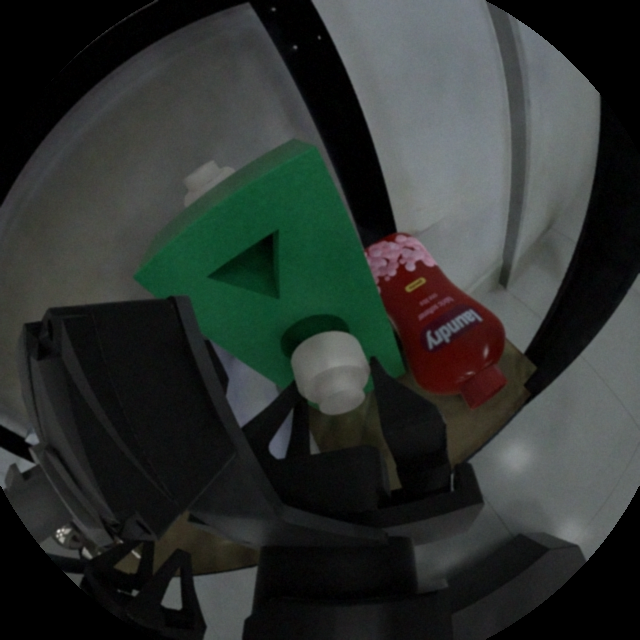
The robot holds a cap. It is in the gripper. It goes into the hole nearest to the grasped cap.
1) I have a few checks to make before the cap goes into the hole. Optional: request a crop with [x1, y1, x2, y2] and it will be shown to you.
[260, 260, 420, 420]
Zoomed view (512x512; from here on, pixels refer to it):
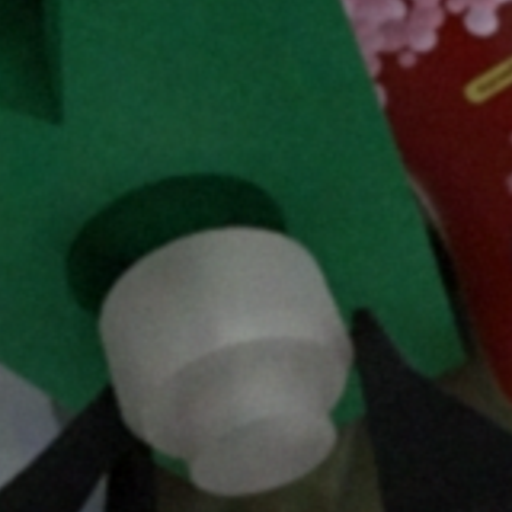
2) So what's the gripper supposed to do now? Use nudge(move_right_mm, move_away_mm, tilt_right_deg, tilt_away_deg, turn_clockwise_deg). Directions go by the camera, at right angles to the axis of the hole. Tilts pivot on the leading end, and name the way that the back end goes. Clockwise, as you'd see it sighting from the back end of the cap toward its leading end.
nudge(-2.9, -5.0, 2, 5, 0)
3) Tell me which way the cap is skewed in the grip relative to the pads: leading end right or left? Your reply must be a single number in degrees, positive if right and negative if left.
-10
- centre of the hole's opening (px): (178, 259)
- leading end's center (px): (214, 313)
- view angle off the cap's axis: 53 degrees
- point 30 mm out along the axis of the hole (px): (224, 384)
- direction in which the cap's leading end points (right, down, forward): [-0.24, -0.65, 0.72]
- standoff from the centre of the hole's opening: 11.9 mm
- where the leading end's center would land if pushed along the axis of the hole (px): (197, 267)
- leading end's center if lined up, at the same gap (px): (195, 305)
